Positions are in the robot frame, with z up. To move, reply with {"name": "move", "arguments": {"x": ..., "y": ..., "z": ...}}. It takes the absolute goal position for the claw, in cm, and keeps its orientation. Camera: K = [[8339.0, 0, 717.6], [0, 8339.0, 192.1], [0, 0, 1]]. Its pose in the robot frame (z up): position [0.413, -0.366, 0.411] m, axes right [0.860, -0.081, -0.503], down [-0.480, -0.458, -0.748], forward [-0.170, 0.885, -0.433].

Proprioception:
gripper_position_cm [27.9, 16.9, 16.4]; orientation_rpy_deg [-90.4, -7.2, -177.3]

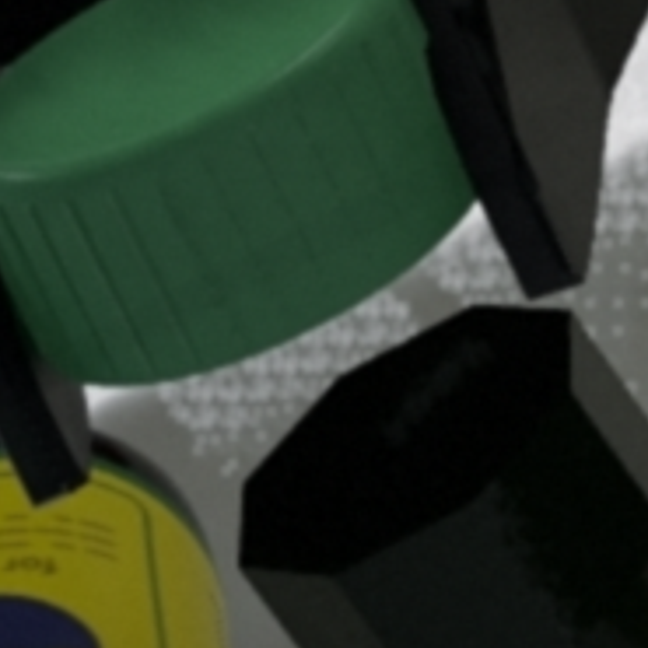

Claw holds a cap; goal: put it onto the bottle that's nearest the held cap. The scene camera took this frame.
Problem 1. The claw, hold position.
{"name": "move", "arguments": {"x": 27.9, "y": 16.9, "z": 16.4}}
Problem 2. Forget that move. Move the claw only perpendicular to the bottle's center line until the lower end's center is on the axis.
{"name": "move", "arguments": {"x": 27.9, "y": 16.8, "z": 16.4}}
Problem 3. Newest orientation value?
[-90.4, -7.2, -177.3]
